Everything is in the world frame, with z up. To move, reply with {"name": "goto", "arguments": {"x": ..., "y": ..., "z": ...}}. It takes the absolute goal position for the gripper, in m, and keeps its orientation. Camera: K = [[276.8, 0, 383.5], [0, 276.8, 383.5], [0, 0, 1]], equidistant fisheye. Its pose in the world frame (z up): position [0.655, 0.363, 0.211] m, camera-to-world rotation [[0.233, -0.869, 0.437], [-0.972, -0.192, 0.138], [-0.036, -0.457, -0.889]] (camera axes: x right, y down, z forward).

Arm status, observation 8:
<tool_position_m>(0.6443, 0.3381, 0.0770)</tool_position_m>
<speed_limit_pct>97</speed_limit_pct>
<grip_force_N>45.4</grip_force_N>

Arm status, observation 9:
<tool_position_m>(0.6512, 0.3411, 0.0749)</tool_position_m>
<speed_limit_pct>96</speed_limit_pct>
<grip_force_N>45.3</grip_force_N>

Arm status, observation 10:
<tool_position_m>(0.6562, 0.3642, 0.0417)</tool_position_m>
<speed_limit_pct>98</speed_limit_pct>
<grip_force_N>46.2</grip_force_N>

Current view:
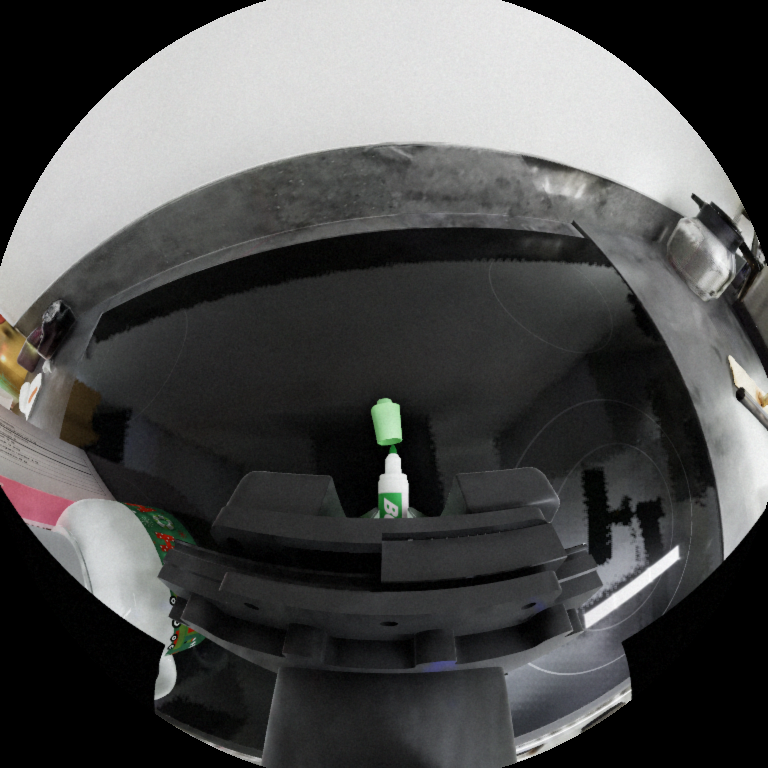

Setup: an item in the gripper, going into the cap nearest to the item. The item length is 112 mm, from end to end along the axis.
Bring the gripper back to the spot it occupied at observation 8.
{"name": "goto", "arguments": {"x": 0.6443, "y": 0.3381, "z": 0.0770}}

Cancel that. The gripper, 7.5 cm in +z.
{"name": "goto", "arguments": {"x": 0.6562, "y": 0.3642, "z": 0.1167}}
